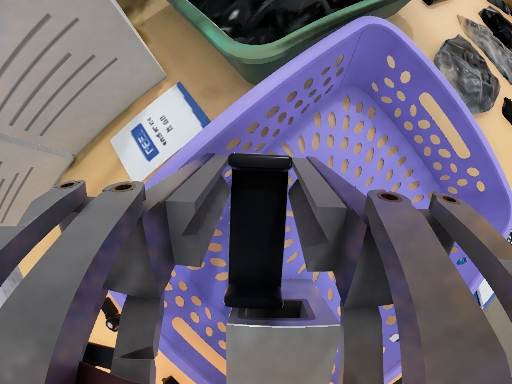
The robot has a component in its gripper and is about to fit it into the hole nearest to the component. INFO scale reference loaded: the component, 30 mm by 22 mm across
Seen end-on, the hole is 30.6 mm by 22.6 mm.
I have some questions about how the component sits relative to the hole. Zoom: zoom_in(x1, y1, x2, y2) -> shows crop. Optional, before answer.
zoom_in(100, 100, 370, 370)
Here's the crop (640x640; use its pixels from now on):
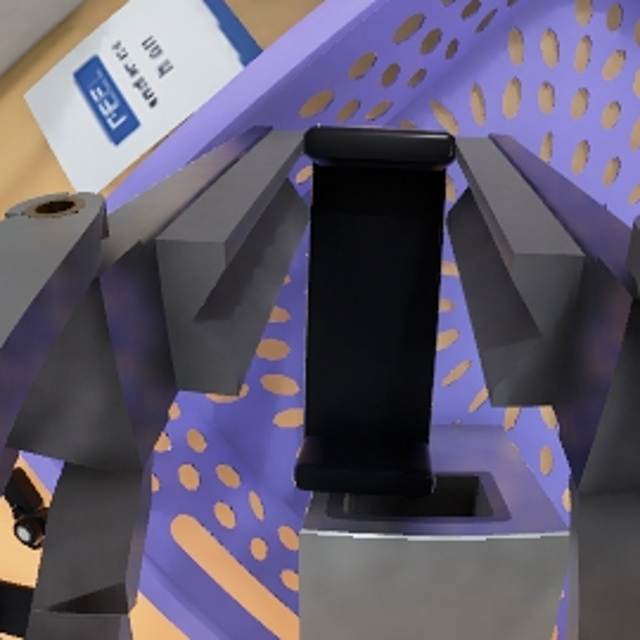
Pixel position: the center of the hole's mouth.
(416, 494)
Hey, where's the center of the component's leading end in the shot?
(364, 474)
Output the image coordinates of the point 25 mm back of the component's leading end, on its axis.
(369, 372)
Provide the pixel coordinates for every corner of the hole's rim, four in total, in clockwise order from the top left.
(349, 471), (478, 475), (495, 516), (342, 513)
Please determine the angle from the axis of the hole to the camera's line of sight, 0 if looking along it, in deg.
65
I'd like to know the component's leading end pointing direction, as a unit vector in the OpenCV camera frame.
[-0.05, 1.00, 0.03]
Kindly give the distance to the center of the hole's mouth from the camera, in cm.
12.7 cm
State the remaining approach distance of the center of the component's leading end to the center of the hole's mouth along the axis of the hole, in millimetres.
1.4 mm
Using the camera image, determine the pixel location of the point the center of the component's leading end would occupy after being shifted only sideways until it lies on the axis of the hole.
(417, 488)
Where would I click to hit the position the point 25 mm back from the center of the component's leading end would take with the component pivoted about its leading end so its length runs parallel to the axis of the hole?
(369, 370)
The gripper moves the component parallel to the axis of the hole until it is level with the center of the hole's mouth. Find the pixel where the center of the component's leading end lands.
(364, 480)
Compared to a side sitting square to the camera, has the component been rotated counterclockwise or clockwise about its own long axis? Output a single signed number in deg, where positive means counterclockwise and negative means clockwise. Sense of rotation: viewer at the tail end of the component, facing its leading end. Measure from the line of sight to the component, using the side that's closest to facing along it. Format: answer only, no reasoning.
0
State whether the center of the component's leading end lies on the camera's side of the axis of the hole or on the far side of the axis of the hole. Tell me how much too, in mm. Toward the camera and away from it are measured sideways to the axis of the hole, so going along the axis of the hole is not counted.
6.2 mm to the far side
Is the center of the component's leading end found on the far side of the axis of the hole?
yes
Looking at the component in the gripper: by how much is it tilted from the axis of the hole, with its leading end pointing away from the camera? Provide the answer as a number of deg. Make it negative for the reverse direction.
5
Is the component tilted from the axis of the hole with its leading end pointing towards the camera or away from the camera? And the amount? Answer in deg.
5° away
